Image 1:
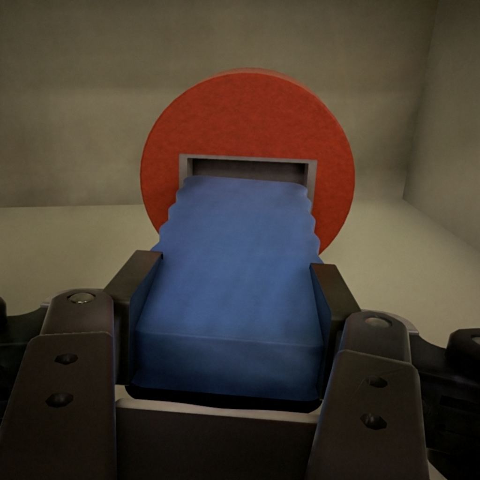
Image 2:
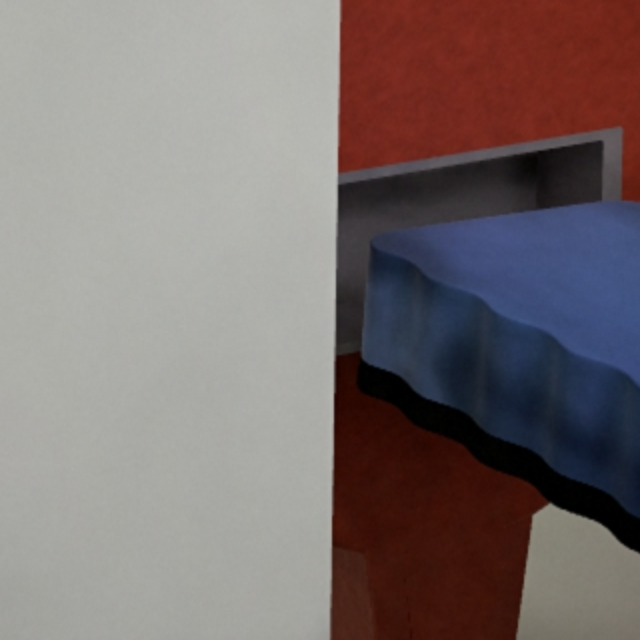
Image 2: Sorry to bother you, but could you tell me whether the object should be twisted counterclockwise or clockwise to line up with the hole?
Counterclockwise

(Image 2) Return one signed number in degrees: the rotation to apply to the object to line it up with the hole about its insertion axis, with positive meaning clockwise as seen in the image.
-2

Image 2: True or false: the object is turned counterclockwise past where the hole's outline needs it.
False

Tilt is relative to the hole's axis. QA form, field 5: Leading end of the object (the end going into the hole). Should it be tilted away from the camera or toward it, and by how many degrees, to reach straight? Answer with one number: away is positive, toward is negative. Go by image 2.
2°

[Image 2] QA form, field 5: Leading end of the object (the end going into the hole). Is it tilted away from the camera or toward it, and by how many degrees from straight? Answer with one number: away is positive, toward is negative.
-2°

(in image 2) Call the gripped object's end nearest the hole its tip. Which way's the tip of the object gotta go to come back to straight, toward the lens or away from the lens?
Away

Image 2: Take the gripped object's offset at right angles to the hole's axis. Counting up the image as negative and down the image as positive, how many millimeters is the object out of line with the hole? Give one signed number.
+4.0 mm

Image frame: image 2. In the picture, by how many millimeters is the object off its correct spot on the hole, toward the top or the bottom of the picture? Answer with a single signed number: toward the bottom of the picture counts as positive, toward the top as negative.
+4.0 mm

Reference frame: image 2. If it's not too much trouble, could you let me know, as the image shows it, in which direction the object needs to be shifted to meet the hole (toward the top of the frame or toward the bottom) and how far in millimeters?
Toward the top of the frame, 4.0 mm

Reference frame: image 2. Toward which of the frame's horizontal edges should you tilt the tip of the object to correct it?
Toward the bottom edge

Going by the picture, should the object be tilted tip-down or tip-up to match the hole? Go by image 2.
tip-down

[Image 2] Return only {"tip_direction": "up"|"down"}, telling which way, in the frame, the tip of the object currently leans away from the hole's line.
{"tip_direction": "up"}
